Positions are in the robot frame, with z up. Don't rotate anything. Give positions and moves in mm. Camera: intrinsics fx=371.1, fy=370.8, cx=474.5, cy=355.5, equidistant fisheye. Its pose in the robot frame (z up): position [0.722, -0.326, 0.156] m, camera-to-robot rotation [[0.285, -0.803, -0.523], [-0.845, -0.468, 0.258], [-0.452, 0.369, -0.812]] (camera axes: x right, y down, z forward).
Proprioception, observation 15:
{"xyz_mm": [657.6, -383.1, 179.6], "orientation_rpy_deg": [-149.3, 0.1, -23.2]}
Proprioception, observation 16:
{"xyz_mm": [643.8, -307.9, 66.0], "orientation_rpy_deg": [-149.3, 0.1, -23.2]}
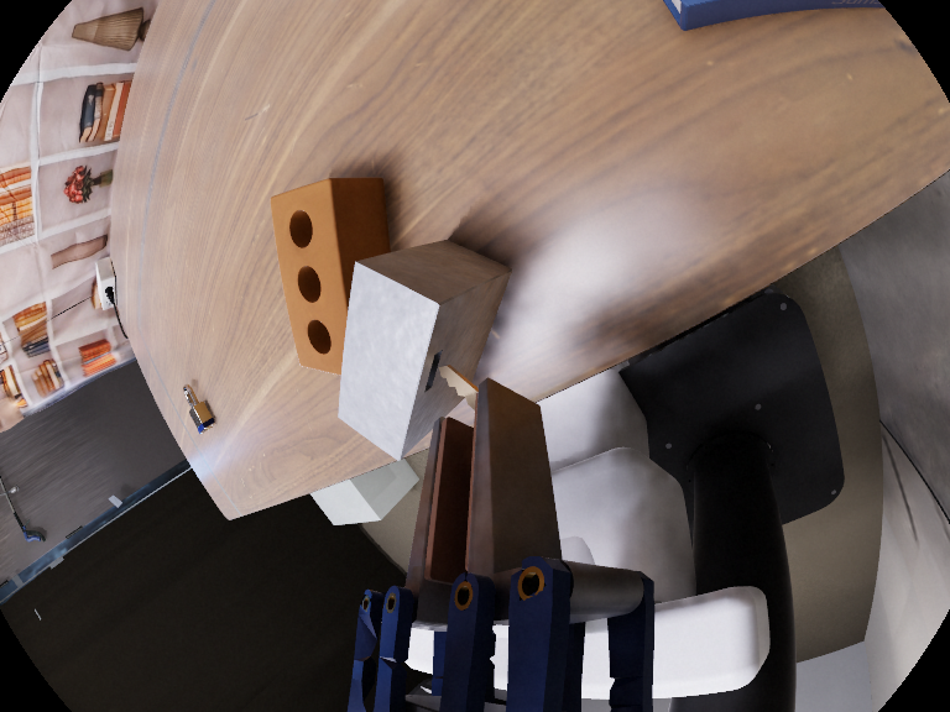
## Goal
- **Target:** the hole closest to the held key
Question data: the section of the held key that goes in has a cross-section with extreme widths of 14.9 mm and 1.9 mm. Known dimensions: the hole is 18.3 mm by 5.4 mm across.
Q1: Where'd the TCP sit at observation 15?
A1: [657.6, -383.1, 179.6]
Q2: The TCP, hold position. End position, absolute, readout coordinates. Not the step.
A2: [643.8, -307.9, 66.0]
